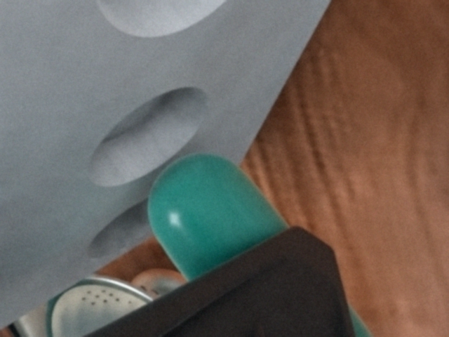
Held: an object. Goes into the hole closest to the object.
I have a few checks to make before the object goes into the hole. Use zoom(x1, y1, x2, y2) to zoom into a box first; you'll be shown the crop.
zoom(20, 50, 280, 310)
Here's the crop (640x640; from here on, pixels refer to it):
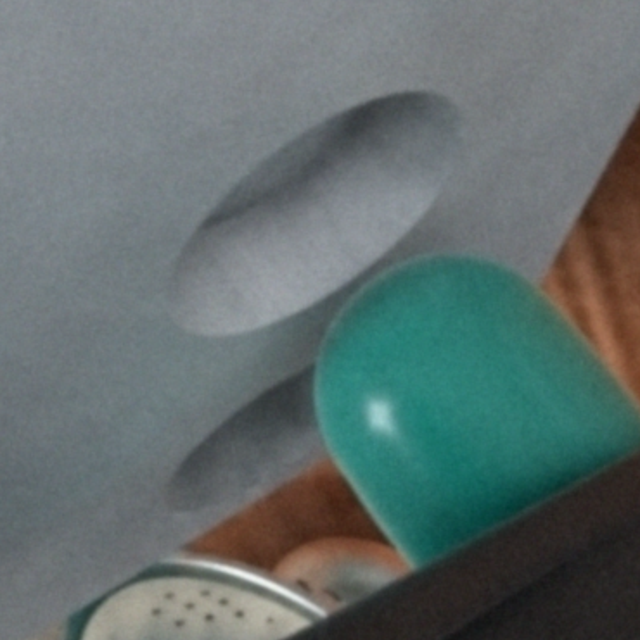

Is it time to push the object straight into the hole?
Not yet. Tilt the object's rear end 15° toward the camera, pivoting on its leading end. Shift the object 10.2 mm toward the camera. Then guide it straight in.
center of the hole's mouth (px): x=324, y=220
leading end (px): x=369, y=282
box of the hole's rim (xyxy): [166, 91, 464, 336]
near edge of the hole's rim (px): x=272, y=153
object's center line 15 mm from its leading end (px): x=469, y=411
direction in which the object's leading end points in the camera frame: [-0.62, -0.79, 0.01]
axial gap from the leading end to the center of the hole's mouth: 3.0 mm
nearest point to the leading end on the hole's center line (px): x=345, y=247
